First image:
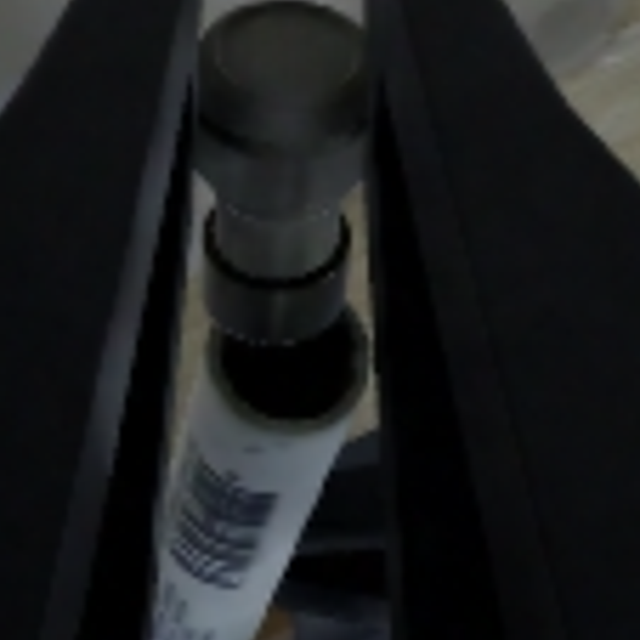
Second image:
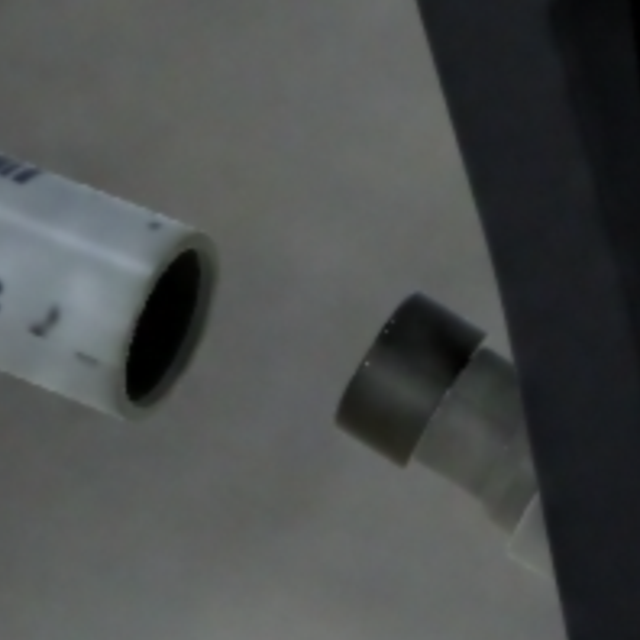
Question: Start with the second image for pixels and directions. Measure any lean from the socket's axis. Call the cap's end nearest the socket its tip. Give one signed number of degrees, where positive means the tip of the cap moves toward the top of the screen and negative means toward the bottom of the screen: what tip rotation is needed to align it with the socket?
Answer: -10
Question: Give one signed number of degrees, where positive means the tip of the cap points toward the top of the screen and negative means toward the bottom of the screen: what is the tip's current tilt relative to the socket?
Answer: 10
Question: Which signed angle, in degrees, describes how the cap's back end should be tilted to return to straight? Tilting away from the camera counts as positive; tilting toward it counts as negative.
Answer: -14°
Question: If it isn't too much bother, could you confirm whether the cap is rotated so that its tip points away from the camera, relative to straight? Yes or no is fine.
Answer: No
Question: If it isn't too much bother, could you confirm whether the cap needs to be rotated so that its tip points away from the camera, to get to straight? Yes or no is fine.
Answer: Yes
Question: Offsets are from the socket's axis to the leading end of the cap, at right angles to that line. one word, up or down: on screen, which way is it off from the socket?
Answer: up
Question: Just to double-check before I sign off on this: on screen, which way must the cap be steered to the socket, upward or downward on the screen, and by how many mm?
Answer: Downward, 3 mm
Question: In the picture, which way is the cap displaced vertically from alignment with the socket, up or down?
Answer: Up
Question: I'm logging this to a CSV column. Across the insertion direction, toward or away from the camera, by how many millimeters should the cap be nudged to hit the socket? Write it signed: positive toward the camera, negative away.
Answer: 2
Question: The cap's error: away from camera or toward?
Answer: Away from the camera.
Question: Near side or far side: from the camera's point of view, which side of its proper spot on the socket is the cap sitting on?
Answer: Far side
